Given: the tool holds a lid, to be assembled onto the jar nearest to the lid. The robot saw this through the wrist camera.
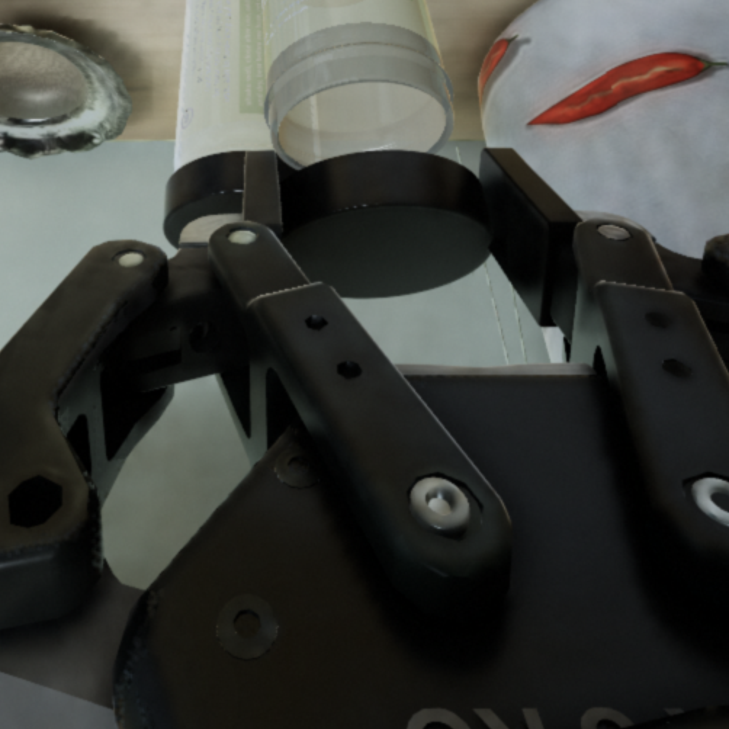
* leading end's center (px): (371, 206)
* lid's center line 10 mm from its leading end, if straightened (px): (377, 245)
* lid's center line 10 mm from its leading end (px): (377, 246)
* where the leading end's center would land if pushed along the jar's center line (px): (362, 143)
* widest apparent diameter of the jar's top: 188 px
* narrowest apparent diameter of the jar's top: 103 px
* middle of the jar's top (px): (361, 134)
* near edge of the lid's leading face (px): (363, 150)
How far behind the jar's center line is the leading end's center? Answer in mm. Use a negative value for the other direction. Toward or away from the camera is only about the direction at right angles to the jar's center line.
4
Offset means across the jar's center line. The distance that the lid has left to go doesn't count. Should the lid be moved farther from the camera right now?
No
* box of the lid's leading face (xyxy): [264, 148, 482, 252]
